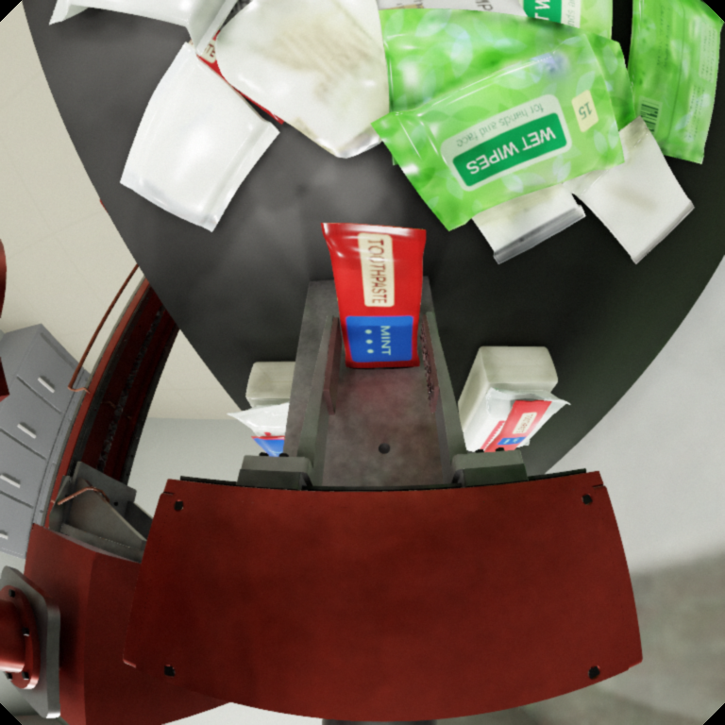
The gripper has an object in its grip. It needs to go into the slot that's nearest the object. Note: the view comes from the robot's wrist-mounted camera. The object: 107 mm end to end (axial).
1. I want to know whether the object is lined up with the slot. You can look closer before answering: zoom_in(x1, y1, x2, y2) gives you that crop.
zoom_in(230, 180, 490, 440)
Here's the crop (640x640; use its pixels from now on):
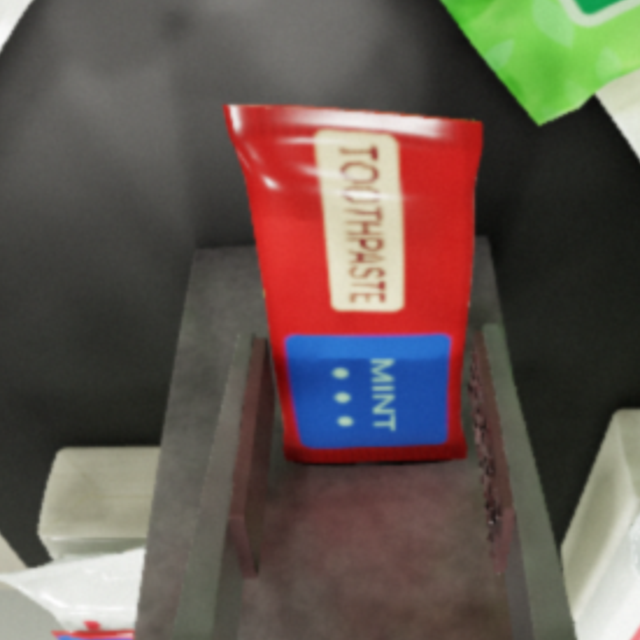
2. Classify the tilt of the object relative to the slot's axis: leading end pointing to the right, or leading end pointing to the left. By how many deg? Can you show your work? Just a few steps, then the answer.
Leading end at [375, 460]
50 mm back along its center line: [366, 326]
If it were straight, that would be at [368, 327]
The difference has a component of 2.3 px to the left
At about 4.6 px/mm, that's 2.3 / 4.6 = 0.5 mm
Its tail end leans asin(0.5 / 50) = 1° that way, so its leading end points to the right
So: right, 1 degree
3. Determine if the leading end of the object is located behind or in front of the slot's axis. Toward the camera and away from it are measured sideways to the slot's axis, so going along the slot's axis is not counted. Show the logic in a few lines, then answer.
Leading end at [375, 460], slot at [375, 456]
Gap along the axis ≈ 1.5 mm
Pushed straight in, it lands at [376, 463]
Its miss has a component of 7.5 px toward the viewer
Scale that way ≈ 3.07 px/mm
Offset = 7.5 / 3.07 = 2.4 mm
So: in front
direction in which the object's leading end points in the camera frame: [0.09, 0.59, 0.80]
